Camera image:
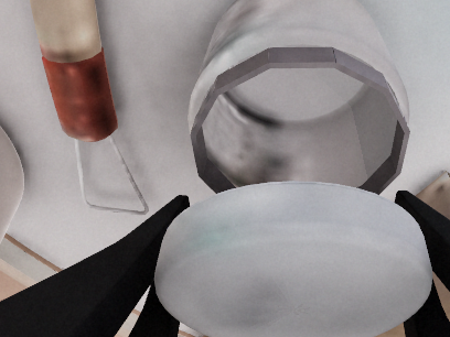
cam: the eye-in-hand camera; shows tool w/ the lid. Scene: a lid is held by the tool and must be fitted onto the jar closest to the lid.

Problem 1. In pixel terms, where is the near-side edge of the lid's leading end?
x=289, y=180
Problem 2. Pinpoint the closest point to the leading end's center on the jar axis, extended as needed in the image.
x=303, y=230
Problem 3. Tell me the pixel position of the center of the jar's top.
x=300, y=156
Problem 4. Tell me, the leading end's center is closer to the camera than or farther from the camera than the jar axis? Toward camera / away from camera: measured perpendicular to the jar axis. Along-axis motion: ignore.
Farther
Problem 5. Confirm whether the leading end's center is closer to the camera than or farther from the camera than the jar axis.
Farther
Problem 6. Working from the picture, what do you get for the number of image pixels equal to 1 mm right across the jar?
4.1
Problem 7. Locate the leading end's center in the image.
x=293, y=268
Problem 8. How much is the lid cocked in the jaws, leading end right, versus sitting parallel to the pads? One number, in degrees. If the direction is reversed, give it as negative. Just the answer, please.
+0.2
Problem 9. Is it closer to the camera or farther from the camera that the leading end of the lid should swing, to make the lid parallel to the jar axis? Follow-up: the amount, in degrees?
Farther, 0.6 deg
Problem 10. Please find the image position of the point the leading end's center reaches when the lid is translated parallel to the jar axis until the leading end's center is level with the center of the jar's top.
x=292, y=197
